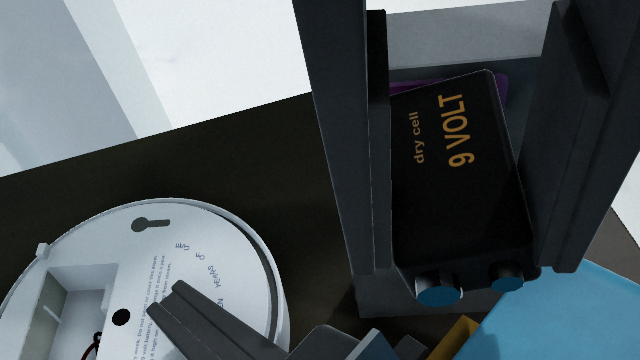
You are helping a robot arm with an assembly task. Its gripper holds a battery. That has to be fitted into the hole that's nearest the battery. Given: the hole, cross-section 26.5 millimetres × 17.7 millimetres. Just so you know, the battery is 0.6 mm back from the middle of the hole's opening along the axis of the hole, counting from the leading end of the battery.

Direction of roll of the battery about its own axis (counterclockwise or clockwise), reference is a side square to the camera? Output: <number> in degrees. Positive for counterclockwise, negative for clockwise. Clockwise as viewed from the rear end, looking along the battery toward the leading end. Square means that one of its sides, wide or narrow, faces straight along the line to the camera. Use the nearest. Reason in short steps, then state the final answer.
Across its leading end, its midline runs from [388, 118] to [496, 90]
Square to the camera, that would run from [386, 114] to [497, 94]
So it's rolled about 6° counterclockwise
Final answer: 6
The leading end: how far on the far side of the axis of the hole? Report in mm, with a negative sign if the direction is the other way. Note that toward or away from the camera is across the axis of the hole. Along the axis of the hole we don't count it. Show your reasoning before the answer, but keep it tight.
Leading end at [441, 104], hole at [438, 110]
Gap along the axis ≈ 0.6 mm
Pushed straight in, it lands at [440, 103]
Its miss has a component of 7.0 px to the near side
Scale that way ≈ 2.99 px/mm
Offset = 7.0 / 2.99 = 2.3 mm
Final answer: -2.3
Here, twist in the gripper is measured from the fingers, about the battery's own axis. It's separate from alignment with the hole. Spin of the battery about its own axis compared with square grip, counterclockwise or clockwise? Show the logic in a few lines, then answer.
Across its leading end, its midline runs from [388, 118] to [496, 90]
Square in the fingers, that would run from [385, 108] to [497, 101]
So it's rolled about 16° counterclockwise
Final answer: counterclockwise
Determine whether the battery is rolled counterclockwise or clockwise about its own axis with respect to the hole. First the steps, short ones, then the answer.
Across its leading end, its midline runs from [388, 118] to [496, 90]
Matched to the hole, that would run from [386, 109] to [497, 100]
So it's rolled about 15° counterclockwise
Final answer: counterclockwise
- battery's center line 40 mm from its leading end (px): [466, 253]
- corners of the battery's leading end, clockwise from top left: [377, 95], [490, 63], [502, 114], [397, 140]
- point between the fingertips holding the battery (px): [456, 219]
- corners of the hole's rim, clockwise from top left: [380, 87], [500, 77], [492, 131], [383, 140]
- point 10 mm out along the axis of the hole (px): [444, 142]
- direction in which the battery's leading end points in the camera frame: [0.00, -0.79, 0.62]
